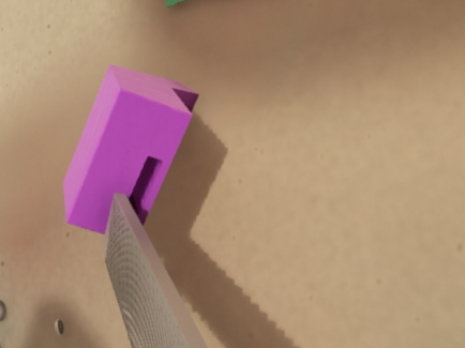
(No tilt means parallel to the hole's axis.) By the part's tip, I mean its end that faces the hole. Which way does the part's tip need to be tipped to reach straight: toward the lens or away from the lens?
Toward the lens, by 3.6°.
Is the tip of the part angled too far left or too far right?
Too far left
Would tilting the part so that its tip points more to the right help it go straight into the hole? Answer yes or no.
yes
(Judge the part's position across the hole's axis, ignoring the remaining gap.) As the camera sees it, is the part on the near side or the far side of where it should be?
the far side
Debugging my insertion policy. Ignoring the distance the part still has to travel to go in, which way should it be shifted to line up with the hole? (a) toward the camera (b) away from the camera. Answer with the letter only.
a
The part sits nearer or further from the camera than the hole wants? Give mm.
Further, 7.5 mm.
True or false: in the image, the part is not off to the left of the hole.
False
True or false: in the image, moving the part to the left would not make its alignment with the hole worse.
False
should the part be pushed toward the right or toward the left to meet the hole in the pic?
toward the right
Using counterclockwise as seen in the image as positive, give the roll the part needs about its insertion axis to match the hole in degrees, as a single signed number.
-7.4
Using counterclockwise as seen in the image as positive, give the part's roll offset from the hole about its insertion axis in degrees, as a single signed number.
7.4
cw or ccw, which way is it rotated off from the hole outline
ccw
